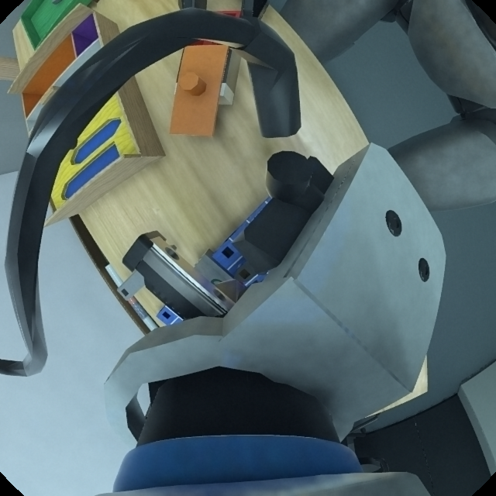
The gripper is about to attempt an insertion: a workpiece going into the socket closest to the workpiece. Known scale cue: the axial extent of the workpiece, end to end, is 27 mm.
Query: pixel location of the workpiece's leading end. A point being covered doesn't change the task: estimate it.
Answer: (240, 283)
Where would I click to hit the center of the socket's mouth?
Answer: (244, 274)
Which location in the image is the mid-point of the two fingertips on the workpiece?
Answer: (236, 294)
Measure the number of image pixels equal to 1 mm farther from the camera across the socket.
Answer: 1.0
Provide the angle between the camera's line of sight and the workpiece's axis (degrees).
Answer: 27
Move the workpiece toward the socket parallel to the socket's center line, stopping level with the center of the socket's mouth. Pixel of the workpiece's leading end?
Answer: (244, 271)
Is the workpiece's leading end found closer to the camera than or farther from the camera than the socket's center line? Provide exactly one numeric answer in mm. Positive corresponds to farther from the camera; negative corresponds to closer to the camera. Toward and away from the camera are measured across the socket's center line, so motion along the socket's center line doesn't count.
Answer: -2.4
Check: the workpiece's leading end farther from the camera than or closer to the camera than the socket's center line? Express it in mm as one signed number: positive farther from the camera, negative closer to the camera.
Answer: -2.4
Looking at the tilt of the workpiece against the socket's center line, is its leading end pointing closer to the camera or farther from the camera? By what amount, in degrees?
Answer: Unclear from this view: probably between 16 degrees closer and 46 degrees farther. I'd look again from closer, or from another side.
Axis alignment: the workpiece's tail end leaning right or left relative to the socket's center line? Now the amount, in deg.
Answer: Unclear from this view: probably between 34 degrees left and 29 degrees right. A closer look or another angle would help.
